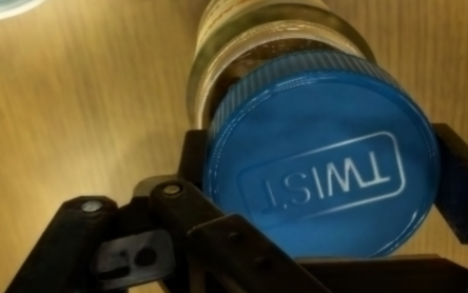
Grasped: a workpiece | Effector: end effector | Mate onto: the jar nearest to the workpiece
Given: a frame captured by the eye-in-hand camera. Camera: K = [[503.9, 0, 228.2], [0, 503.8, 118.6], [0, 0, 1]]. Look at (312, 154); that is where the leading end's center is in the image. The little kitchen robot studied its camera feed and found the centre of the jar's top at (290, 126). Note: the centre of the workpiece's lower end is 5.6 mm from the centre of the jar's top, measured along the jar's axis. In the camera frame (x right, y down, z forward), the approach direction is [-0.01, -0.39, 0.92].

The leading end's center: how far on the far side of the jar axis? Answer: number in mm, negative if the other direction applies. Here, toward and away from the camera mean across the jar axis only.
10
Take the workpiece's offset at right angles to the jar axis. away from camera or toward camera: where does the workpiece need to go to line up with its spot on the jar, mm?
toward camera, 10 mm
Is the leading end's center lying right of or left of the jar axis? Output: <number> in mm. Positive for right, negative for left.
4
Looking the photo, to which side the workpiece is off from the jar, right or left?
Right
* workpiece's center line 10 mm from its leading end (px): (317, 168)
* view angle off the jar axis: 25°
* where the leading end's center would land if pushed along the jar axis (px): (310, 147)
